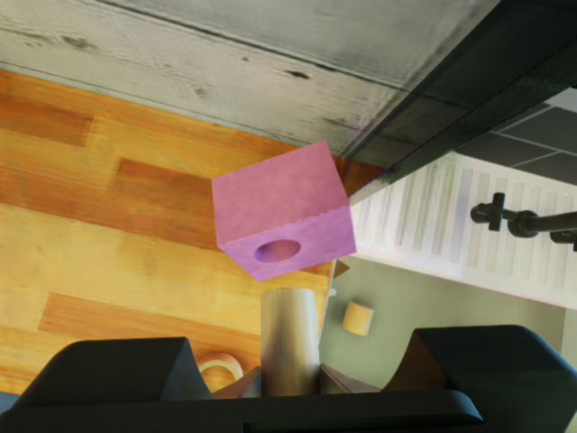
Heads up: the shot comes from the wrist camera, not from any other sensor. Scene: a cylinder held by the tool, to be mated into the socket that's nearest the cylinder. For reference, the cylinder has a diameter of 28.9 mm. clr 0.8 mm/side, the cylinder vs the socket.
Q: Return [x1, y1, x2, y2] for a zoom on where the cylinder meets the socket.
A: [80, 133, 380, 433]
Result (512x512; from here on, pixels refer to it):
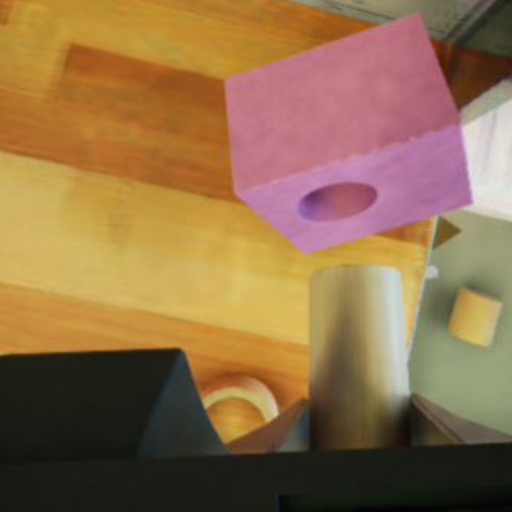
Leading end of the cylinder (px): (354, 273)
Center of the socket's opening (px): (337, 202)
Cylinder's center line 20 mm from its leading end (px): (357, 340)
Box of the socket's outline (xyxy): [296, 182, 377, 221]
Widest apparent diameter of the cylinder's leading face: 91 px
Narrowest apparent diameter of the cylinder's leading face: 19 px
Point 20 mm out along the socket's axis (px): (348, 253)
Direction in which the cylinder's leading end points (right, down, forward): [-0.04, -0.90, 0.44]
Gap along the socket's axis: 31 mm
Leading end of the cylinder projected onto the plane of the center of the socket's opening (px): (336, 187)

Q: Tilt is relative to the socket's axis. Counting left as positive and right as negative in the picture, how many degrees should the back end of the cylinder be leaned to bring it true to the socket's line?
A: -10°

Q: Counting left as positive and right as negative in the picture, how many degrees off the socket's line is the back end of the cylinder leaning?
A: 10°

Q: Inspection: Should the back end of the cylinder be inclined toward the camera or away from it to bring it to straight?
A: The back end should be inclined 6° toward the camera.

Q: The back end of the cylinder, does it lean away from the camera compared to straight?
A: Yes

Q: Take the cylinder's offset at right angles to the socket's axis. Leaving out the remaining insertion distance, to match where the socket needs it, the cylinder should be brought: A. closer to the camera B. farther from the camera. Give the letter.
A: B

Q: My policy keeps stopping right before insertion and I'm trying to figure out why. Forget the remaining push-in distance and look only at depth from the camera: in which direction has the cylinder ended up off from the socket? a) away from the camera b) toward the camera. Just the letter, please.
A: b
